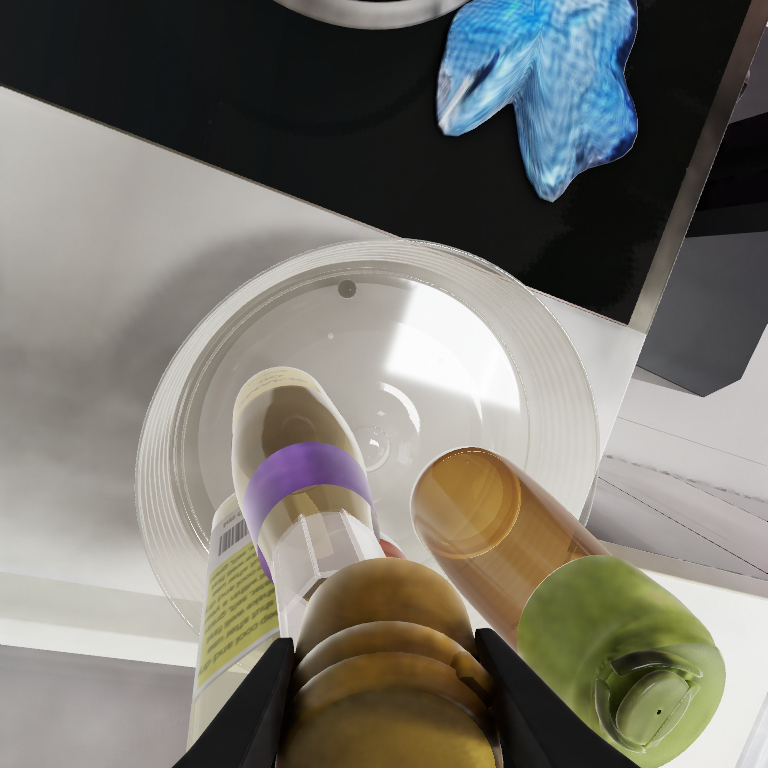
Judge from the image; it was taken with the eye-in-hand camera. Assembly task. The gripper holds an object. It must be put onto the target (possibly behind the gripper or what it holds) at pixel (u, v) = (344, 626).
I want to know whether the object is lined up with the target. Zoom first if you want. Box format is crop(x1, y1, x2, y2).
crop(130, 378, 520, 768)
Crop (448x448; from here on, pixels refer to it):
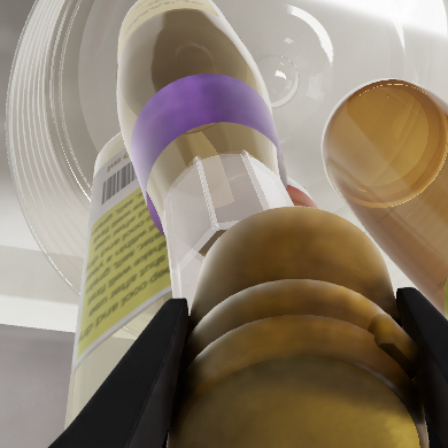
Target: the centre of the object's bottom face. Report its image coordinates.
(293, 291)
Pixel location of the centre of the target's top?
(246, 285)
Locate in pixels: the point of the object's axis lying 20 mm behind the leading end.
(296, 380)
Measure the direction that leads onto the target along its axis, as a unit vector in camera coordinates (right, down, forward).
[-0.24, -0.19, 0.95]
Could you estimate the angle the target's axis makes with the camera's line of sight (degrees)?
36°
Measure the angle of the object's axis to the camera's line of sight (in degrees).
36°
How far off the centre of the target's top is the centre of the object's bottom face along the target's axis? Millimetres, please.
7 mm
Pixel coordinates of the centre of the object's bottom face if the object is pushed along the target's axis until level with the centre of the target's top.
(283, 267)
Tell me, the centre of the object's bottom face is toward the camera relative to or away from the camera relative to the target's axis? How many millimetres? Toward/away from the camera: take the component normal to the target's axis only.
0 mm
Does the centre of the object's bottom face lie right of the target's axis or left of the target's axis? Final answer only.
right
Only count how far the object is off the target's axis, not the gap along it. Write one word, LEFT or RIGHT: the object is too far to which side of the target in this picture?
RIGHT
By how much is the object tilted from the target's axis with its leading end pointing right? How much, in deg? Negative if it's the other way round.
13
